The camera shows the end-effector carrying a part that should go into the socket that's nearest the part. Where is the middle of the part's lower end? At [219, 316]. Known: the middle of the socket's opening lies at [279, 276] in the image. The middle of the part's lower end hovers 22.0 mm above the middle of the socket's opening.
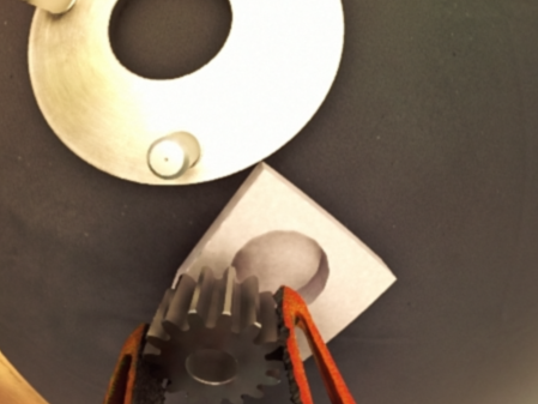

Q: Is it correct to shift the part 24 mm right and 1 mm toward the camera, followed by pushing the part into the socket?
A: No. Swing the part's back end 3.8° away from the camera, pivoting on its leading end. Then make that move, and push it straight in.
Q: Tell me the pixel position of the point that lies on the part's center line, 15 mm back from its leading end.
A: [215, 344]
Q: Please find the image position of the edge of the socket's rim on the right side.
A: [329, 273]
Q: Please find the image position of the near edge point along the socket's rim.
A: [280, 229]
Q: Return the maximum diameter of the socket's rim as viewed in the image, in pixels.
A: 101
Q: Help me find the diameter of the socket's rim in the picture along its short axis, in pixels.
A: 84
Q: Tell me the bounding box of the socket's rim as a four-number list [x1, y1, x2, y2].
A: [229, 230, 329, 315]
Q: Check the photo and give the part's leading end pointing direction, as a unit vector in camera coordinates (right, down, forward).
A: [0.06, -0.37, 0.93]
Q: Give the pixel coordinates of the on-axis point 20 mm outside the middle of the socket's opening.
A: [285, 306]
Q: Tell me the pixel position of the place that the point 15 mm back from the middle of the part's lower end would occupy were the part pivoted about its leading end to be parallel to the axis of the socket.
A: [216, 346]
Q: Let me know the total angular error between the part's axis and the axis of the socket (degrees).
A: 3.8
